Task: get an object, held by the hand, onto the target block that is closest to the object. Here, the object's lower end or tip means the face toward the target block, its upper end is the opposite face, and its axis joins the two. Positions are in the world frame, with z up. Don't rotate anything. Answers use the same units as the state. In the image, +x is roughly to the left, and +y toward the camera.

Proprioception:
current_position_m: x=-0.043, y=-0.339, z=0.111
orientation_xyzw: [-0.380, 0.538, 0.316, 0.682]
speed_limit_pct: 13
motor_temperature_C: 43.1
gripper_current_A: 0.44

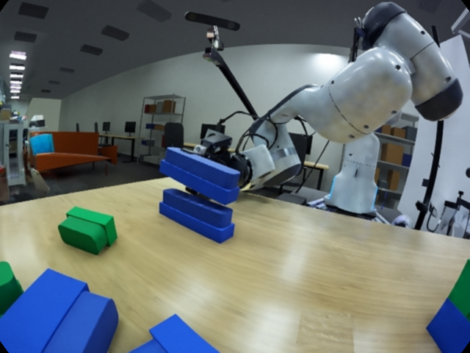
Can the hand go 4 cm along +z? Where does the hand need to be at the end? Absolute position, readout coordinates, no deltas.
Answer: x=-0.043, y=-0.339, z=0.151
